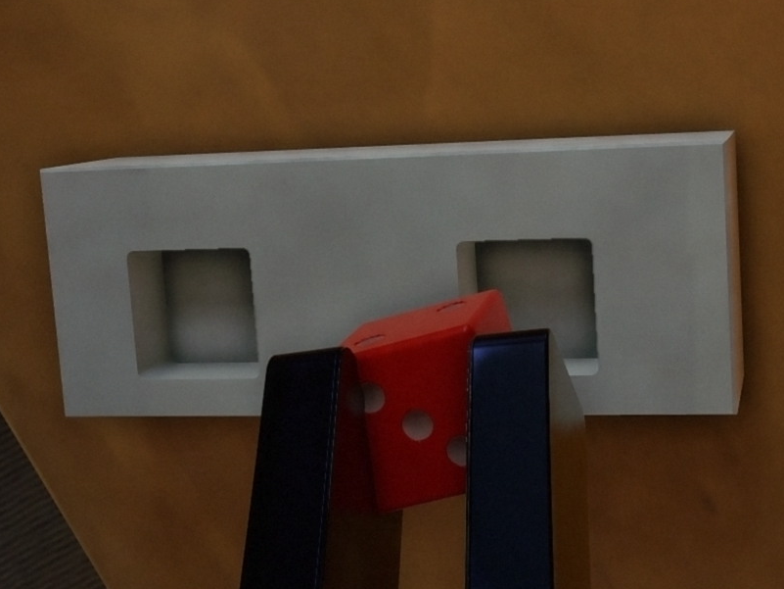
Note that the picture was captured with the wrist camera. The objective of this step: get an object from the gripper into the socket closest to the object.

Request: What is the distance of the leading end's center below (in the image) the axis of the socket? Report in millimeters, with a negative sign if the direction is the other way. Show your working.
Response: Leading end at (451, 375), socket at (526, 308)
Gap along the axis ≈ 29.1 mm
Pushed straight in, it lands at (512, 319)
Its miss has a component of 12.2 px down in the image
Scale that way ≈ 7.89 px/mm
Offset = 12.2 / 7.89 = 1.5 mm
=> 1.5
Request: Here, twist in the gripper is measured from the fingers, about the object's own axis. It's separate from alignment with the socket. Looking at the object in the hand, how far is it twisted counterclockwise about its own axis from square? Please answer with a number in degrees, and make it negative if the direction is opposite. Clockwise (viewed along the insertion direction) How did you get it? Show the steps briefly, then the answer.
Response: Across its leading end, its midline runs from (429, 304) to (473, 445)
Square in the fingers, that would run from (441, 302) to (461, 447)
So it's rolled about 9° counterclockwise
=> 9
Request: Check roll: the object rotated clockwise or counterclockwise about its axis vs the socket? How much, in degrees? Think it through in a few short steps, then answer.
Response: Across its leading end, its midline runs from (429, 304) to (473, 445)
Matched to the socket, that would run from (445, 302) to (456, 447)
So it's rolled about 13° counterclockwise
=> Counterclockwise, 13°
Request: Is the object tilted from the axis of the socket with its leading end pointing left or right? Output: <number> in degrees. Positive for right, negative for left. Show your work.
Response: Leading end at (451, 375)
10 mm back along its center line: (429, 405)
If it were straight, that would be at (423, 401)
The difference has a component of 5.0 px right
At about 10.13 px/mm, that's 5.0 / 10.13 = 0.5 mm
Its back end leans asin(0.5 / 10) = 3° that way, so its leading end points left
=> -3
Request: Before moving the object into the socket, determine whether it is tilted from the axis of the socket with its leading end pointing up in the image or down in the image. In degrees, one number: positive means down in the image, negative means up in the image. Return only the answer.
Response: -3
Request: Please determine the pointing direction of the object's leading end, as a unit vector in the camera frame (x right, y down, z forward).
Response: [0.13, -0.18, 0.98]
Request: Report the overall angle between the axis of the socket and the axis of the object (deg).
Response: 4°
